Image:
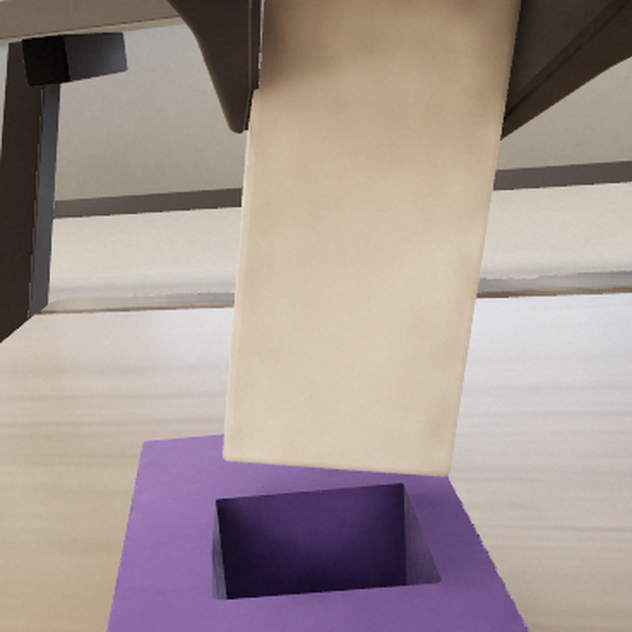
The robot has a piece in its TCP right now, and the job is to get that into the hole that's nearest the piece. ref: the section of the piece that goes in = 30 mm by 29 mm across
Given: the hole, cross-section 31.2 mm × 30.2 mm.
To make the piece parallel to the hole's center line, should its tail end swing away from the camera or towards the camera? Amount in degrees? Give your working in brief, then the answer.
If it were straight, the piece would be seen about 66° from end-on
It's seen about 74° from end-on
Its tail end leans 74 - 66 = 8° away from the camera, so its bottom points towards the camera
Answer: towards, 8 degrees
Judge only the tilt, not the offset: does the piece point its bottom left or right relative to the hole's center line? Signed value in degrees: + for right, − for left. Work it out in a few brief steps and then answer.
Bottom at (326, 442)
50 mm back along its center line: (374, 73)
If it were straight, that would be at (303, 72)
The difference has a component of 73.5 px right
At about 8.04 px/mm, that's 73.5 / 8.04 = 9.1 mm
Its tail end leans asin(9.1 / 50) = 10° that way, so its bottom points left
Answer: -10
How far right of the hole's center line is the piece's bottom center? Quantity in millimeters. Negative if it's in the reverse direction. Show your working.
Bottom at (326, 442), hole at (316, 536)
Gap along the axis ≈ 15.1 mm
Pushed straight in, it lands at (331, 535)
Its miss has a component of 15.8 px right
Scale that way ≈ 6.78 px/mm
Offset = 15.8 / 6.78 = 2.3 mm
Answer: 2.3
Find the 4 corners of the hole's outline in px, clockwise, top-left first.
(212, 499), (403, 483), (444, 582), (211, 601)
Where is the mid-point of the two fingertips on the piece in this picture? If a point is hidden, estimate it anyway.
(352, 94)
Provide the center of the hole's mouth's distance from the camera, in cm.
14.2 cm
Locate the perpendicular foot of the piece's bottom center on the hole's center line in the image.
(309, 444)
